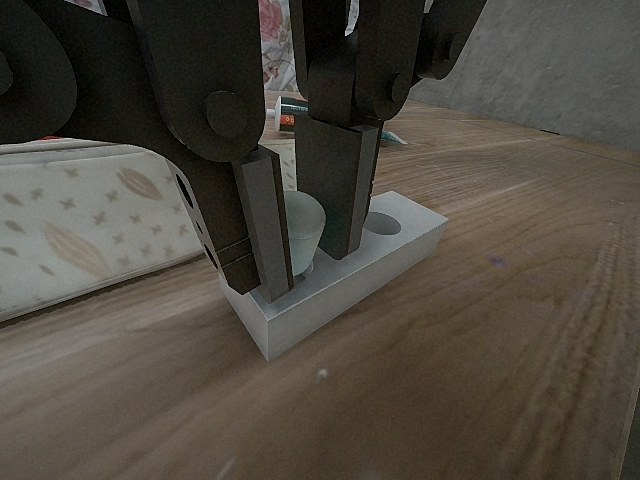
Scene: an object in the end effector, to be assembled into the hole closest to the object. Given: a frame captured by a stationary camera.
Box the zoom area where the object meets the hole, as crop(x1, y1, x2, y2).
crop(200, 180, 360, 340)
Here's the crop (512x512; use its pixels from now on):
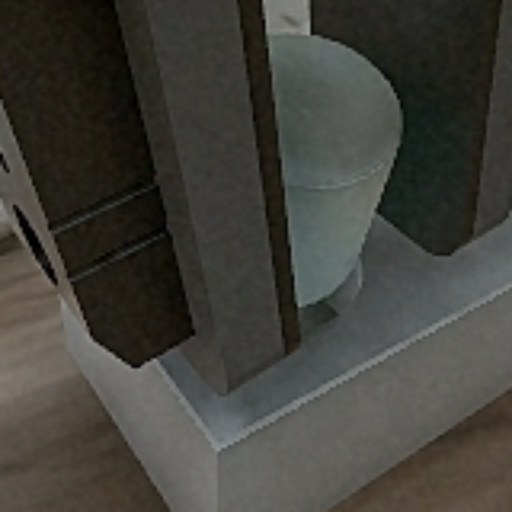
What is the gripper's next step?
Swing the object's upper end 7 degrees left and 20 degrees away from the camera, pivoting on its leading end. Then push it straight in.
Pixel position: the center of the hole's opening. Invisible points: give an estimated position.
(269, 265)
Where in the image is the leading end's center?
(272, 225)
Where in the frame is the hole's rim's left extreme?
(172, 262)
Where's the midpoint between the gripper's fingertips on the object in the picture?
(307, 192)
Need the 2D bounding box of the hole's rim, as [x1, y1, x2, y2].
[172, 208, 362, 335]
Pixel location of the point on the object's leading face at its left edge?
(178, 215)
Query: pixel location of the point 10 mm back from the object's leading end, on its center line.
(288, 170)
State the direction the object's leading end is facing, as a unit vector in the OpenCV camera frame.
[-0.26, 0.53, 0.81]
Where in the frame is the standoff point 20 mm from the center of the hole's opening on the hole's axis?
(277, 100)
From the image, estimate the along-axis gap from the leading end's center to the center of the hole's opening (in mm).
5 mm
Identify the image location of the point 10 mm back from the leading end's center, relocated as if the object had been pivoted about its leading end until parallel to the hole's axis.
(276, 142)
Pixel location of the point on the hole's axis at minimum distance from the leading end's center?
(271, 225)
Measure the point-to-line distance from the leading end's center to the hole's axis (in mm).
0 mm
